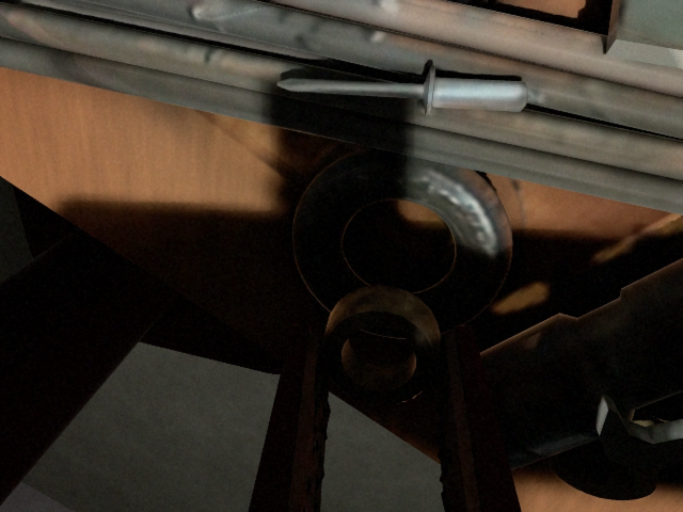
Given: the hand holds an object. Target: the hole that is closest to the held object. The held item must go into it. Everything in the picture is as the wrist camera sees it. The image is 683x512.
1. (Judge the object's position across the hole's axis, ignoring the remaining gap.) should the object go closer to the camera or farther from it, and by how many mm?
closer to the camera, 5.8 mm
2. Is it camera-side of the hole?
No.
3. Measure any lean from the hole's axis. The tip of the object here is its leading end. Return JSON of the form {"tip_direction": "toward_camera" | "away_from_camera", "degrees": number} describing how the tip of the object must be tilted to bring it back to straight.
{"tip_direction": "toward_camera", "degrees": 10}
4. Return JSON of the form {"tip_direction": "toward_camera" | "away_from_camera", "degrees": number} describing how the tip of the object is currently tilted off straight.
{"tip_direction": "away_from_camera", "degrees": 10}
